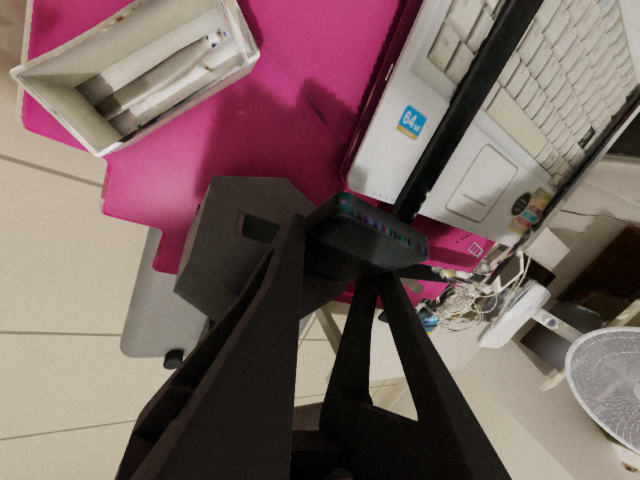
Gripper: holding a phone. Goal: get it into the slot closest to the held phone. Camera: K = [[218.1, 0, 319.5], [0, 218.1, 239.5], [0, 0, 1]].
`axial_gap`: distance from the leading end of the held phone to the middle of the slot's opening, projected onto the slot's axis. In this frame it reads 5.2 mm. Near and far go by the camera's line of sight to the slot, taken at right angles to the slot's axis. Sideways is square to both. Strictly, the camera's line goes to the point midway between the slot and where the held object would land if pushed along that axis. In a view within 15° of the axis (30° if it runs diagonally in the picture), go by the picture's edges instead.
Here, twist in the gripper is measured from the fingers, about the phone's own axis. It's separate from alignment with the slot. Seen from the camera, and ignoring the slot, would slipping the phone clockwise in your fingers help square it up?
Yes
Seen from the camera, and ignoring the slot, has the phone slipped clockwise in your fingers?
No
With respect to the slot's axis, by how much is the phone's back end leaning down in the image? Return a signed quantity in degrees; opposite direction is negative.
+4
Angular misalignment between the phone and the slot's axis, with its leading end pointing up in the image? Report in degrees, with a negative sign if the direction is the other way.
+4
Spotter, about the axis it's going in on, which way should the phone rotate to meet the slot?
Counterclockwise
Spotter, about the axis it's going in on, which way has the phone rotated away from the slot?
Clockwise
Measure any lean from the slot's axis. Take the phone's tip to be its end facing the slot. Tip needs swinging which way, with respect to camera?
Toward the camera.
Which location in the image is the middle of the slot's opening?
x=285, y=237
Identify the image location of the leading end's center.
x=308, y=265
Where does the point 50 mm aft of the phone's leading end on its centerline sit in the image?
x=382, y=231
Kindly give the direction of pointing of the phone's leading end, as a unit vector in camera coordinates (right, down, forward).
[-0.54, 0.32, 0.78]
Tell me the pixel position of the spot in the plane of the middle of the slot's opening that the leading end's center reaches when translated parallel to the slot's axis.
x=302, y=269
